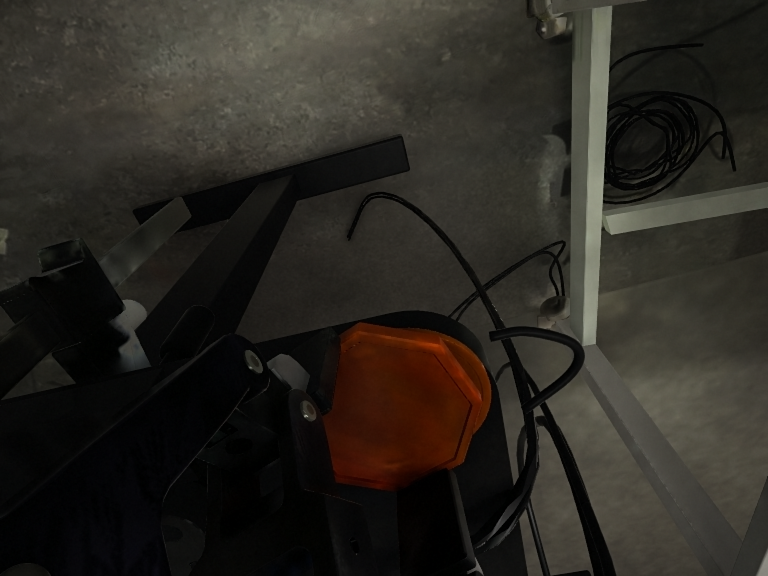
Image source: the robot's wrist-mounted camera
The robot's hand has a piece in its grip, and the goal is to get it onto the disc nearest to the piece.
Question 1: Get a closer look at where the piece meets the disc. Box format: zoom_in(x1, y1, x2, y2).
zoom_in(230, 210, 590, 570)
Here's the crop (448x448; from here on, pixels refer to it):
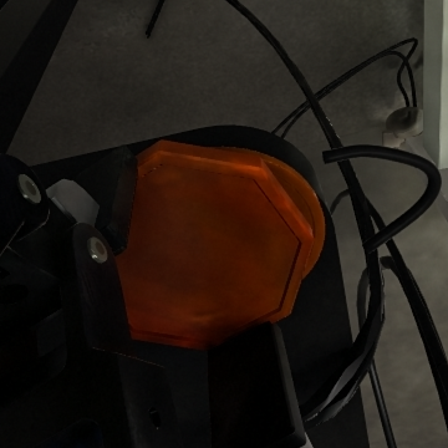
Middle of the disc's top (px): (215, 242)
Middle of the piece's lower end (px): (190, 244)
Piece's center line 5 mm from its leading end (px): (189, 256)
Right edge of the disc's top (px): (325, 235)
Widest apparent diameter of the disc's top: 220 px
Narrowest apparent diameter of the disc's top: 158 px
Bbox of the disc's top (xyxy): [106, 154, 324, 314]
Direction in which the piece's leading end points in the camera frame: [0.03, -0.39, 0.92]
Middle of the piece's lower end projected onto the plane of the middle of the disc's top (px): (189, 223)
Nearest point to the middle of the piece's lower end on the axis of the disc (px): (217, 263)

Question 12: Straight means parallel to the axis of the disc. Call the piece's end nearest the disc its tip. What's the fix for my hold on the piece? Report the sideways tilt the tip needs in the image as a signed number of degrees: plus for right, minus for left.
-3°

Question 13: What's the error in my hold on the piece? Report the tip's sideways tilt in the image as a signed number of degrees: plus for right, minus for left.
3°

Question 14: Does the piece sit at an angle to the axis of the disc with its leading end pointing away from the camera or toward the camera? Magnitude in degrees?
7° away

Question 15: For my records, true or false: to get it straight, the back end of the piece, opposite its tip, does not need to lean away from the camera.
False

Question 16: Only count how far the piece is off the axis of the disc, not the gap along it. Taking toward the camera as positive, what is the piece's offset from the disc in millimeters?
8.0 mm

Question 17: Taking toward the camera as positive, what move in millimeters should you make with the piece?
-8.0 mm
